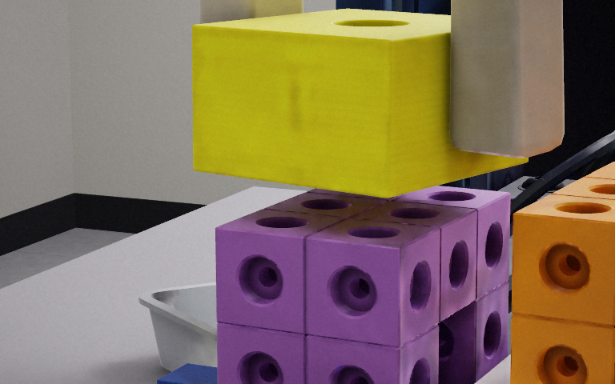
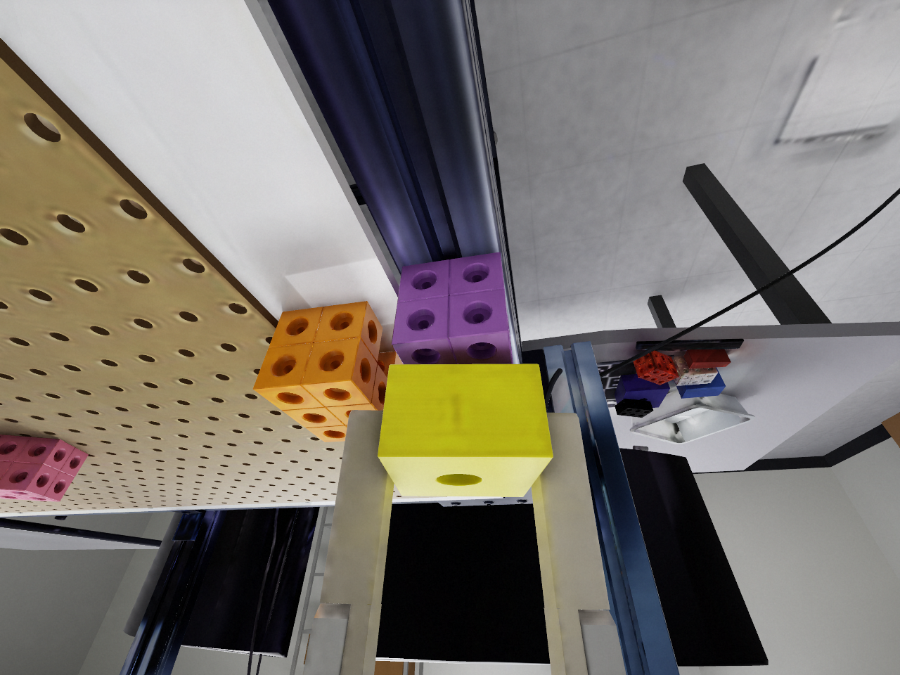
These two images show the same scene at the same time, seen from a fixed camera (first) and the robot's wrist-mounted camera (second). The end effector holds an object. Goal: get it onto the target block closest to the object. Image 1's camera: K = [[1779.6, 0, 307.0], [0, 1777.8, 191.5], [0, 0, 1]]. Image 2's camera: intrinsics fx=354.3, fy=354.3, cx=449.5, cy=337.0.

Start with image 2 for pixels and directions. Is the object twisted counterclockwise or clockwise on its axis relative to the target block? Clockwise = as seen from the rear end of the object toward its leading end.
clockwise

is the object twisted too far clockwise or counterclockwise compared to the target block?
clockwise

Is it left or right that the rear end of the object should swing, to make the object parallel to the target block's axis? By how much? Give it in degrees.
0 degrees

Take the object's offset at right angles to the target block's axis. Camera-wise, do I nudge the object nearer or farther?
farther

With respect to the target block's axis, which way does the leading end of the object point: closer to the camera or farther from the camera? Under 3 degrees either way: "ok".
ok

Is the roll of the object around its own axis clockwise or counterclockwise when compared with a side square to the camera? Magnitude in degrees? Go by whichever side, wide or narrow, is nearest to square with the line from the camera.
1 degree clockwise
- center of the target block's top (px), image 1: (369, 208)
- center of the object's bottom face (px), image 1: (363, 166)
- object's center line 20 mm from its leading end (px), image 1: (364, 71)
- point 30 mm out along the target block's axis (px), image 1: (369, 66)
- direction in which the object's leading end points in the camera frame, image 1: [0.00, 0.98, 0.18]
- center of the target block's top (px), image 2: (463, 380)
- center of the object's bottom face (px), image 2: (462, 398)
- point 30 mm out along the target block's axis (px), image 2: (463, 454)
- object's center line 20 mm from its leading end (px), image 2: (463, 450)
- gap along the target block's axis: 9.3 mm
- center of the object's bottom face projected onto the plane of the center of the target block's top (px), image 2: (462, 377)
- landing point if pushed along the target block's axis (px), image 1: (363, 210)
